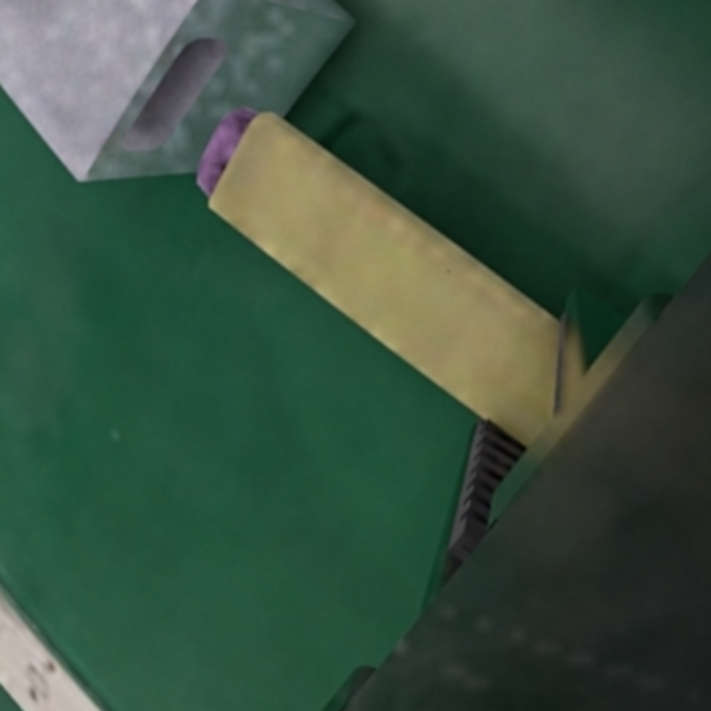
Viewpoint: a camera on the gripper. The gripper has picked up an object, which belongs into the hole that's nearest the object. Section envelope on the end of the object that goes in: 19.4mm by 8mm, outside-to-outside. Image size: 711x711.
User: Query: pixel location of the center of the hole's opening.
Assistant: [175, 95]
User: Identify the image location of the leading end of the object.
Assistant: [216, 141]
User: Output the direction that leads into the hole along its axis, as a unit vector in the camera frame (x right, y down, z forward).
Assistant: [-0.71, -0.70, 0.03]
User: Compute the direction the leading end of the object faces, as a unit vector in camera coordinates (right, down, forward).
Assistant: [-0.80, -0.59, 0.02]
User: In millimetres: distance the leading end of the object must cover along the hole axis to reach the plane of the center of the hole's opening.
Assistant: 11 mm
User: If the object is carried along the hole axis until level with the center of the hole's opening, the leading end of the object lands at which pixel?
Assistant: [178, 100]
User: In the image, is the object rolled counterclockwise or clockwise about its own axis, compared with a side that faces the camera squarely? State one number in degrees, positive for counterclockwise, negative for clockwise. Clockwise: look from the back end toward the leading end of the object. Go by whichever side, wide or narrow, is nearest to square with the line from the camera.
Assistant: 21.1
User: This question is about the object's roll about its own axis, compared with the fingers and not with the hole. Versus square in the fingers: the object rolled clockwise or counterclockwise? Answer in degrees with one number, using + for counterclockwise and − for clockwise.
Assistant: -1.1
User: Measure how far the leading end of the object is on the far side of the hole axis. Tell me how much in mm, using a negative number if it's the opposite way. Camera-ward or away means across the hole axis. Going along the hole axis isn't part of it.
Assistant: 2
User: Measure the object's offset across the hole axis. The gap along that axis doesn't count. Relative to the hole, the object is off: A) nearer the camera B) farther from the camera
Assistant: B
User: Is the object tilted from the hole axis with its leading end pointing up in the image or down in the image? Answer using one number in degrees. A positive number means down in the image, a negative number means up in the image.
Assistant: 8.2
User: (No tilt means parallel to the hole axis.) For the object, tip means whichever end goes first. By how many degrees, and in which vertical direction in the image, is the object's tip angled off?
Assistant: 8.2° down
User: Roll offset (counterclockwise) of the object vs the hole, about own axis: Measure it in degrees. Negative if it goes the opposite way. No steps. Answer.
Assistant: 0.4
